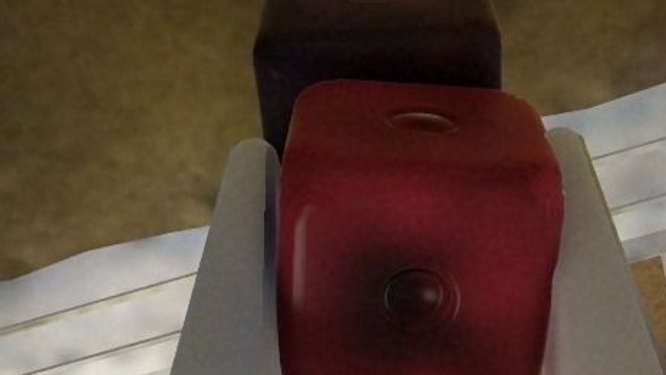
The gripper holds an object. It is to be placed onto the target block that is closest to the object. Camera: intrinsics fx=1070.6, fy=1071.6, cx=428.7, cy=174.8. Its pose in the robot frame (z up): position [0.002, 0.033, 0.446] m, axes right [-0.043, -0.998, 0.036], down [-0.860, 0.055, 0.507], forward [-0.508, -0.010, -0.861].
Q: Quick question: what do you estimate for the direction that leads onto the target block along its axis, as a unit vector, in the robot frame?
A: [0.00, 0.00, -1.00]
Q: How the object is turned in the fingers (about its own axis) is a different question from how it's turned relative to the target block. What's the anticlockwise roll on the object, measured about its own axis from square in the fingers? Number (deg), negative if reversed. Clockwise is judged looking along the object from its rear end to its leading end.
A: -6
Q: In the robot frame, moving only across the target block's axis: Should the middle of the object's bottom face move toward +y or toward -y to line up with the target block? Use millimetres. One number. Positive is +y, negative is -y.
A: +3.6
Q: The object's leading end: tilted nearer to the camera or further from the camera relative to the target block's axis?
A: further
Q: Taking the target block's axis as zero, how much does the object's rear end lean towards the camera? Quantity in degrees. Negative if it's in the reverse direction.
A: +7
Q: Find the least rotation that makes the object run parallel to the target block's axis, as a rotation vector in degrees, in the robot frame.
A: [-1, -7, 0]
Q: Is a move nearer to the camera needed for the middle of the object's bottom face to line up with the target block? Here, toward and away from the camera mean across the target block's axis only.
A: yes
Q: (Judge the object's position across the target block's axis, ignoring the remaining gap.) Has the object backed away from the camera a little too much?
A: Yes
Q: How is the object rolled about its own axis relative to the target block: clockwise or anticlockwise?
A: clockwise
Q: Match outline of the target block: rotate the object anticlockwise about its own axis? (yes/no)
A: yes
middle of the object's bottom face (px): [408, 187]
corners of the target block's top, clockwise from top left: [252, 50], [495, 36], [498, 239], [280, 251]
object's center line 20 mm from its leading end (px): [413, 250]
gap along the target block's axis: 4.3 mm
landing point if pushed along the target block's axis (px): [408, 172]
